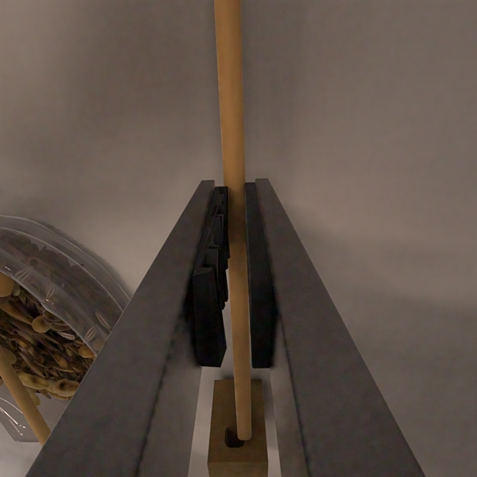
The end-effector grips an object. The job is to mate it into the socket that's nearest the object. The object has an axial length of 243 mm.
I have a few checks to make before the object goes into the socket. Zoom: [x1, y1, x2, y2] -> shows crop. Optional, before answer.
[200, 377, 300, 477]
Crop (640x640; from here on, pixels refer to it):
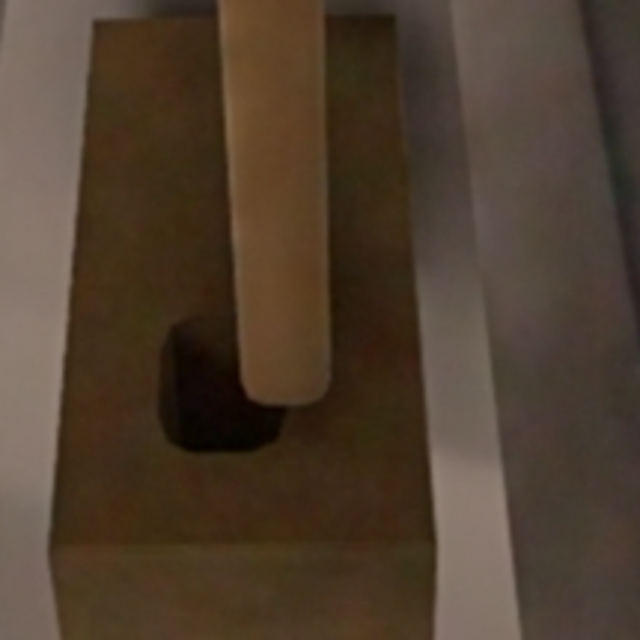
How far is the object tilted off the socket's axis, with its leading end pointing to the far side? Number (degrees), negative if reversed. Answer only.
1
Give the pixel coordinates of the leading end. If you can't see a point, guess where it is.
[285, 363]
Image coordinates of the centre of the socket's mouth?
[222, 381]
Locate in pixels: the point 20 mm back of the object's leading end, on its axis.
[279, 213]
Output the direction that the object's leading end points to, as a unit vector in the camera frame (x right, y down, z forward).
[0.03, 0.88, 0.47]
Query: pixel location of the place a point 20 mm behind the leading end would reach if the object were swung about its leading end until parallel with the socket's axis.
[280, 209]
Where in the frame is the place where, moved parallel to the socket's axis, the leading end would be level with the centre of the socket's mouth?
[286, 378]
